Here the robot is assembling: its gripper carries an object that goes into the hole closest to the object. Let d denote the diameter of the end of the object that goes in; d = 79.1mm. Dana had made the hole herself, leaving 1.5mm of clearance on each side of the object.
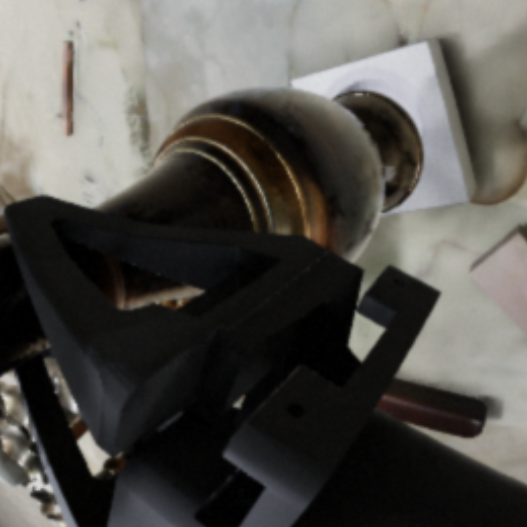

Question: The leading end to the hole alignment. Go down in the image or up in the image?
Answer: down
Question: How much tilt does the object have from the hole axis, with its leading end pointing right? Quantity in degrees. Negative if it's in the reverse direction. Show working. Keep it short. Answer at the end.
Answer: Leading end at (365, 152)
50 mm back along its center line: (327, 169)
If it were straight, that would be at (333, 178)
The difference has a component of 6.6 px left
At about 1.72 px/mm, that's 6.6 / 1.72 = 3.8 mm
Its rear end leans asin(3.8 / 50) = 4° that way, so its leading end points right
Answer: 4
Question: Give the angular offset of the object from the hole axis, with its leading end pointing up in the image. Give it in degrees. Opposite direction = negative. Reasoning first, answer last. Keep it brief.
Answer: Leading end at (365, 152)
50 mm back along its center line: (327, 169)
If it were straight, that would be at (333, 178)
The difference has a component of 7.7 px up in the image
At about 1.73 px/mm, that's 7.7 / 1.73 = 4.5 mm
Its rear end leans asin(4.5 / 50) = 5° that way, so its leading end points down in the image
Answer: -5
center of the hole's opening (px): (373, 128)
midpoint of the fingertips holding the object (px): (19, 267)
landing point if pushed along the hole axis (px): (405, 118)
